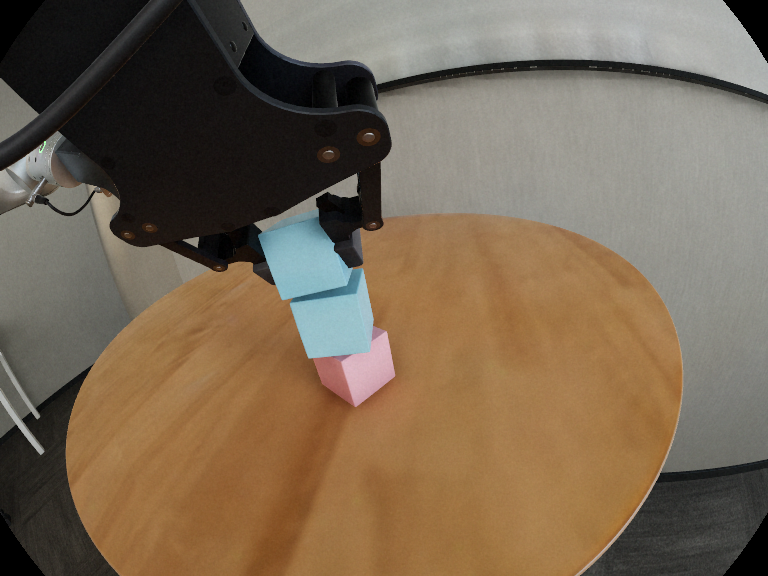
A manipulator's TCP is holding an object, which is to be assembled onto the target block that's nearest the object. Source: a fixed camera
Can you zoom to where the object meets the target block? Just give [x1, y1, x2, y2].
[260, 200, 400, 340]
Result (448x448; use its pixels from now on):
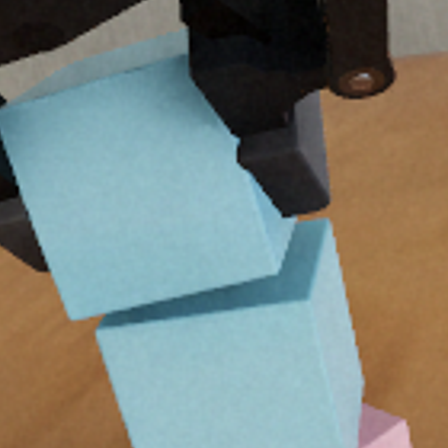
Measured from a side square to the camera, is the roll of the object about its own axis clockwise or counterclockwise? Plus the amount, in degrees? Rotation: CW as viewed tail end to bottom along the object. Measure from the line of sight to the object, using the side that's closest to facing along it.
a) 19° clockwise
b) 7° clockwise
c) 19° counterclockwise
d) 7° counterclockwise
a
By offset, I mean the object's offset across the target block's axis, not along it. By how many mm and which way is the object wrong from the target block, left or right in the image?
3.0 mm left
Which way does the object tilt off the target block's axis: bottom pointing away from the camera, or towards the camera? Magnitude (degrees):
towards, 1°
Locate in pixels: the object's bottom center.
(194, 255)
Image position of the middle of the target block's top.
(218, 268)
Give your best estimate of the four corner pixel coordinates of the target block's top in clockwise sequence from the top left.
(146, 244), (330, 215), (311, 299), (91, 330)
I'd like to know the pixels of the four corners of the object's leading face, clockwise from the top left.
(127, 240), (305, 197), (280, 275), (69, 323)
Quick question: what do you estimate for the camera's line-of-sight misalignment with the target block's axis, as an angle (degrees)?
69°
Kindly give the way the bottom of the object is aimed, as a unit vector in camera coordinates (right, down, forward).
[0.24, 0.89, 0.39]
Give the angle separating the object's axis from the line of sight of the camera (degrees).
72°
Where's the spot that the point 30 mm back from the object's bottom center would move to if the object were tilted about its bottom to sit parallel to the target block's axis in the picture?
(144, 52)
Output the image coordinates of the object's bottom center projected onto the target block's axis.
(214, 252)
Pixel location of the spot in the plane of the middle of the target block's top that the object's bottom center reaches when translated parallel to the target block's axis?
(198, 271)
